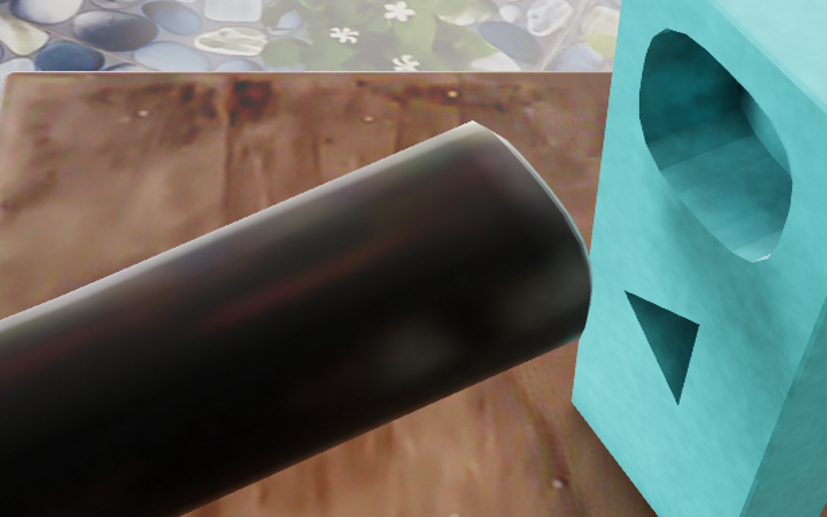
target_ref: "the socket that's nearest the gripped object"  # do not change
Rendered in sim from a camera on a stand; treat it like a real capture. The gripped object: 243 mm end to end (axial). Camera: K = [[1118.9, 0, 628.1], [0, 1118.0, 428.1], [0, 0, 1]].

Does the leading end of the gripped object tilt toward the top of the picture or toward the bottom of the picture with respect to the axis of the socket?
up
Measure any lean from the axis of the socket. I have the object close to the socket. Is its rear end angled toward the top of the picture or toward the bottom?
Bottom
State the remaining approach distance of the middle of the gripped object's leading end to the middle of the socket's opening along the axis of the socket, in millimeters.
24 mm
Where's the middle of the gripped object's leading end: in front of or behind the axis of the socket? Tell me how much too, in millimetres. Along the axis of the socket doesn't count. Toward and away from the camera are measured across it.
6 mm behind
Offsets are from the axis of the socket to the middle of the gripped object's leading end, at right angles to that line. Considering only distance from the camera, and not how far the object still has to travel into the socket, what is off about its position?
It is too far from the camera
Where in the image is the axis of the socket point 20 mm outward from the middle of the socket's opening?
(577, 199)
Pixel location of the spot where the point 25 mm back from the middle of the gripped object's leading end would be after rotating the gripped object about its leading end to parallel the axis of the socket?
(349, 299)
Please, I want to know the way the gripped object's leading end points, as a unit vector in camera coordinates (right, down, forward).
[0.82, -0.44, 0.37]
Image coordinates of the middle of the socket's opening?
(709, 147)
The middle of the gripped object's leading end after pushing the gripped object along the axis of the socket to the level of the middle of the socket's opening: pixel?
(690, 164)
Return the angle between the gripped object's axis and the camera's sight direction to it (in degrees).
67.9
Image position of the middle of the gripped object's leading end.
(536, 225)
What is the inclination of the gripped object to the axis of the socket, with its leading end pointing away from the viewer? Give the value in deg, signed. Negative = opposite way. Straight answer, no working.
-1.0
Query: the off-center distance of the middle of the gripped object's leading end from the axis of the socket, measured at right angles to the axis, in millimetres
6
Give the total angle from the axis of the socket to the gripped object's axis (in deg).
2.3
